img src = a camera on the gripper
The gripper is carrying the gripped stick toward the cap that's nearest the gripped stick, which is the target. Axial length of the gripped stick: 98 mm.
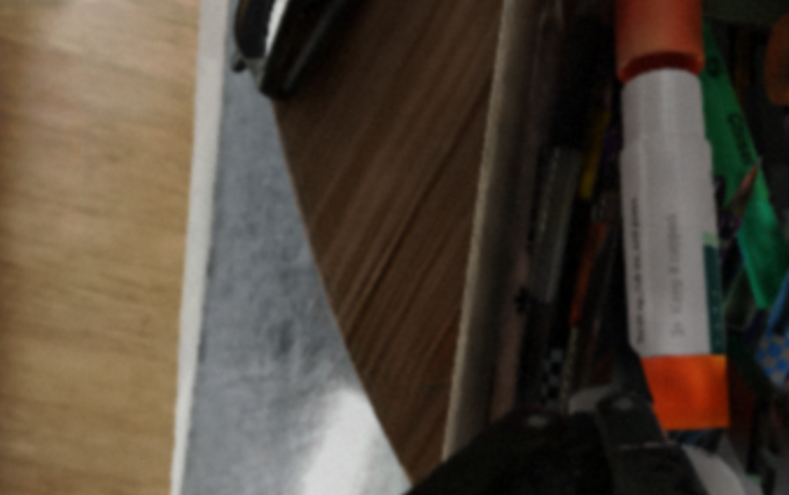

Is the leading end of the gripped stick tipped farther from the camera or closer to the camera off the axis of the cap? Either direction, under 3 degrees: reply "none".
farther
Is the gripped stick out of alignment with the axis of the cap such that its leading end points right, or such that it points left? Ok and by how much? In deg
1.0 degrees left
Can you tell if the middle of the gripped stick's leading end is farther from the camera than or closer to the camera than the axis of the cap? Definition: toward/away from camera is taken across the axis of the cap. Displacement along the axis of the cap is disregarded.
closer
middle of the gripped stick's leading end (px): (660, 91)
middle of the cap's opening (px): (660, 71)
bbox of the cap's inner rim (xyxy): [620, 51, 700, 87]
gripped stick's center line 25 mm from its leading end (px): (665, 171)
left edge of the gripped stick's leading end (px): (621, 95)
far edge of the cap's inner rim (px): (660, 87)
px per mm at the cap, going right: 3.3
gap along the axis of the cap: 7.5 mm
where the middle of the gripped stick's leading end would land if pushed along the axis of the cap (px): (659, 66)
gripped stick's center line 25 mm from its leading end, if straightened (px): (664, 174)
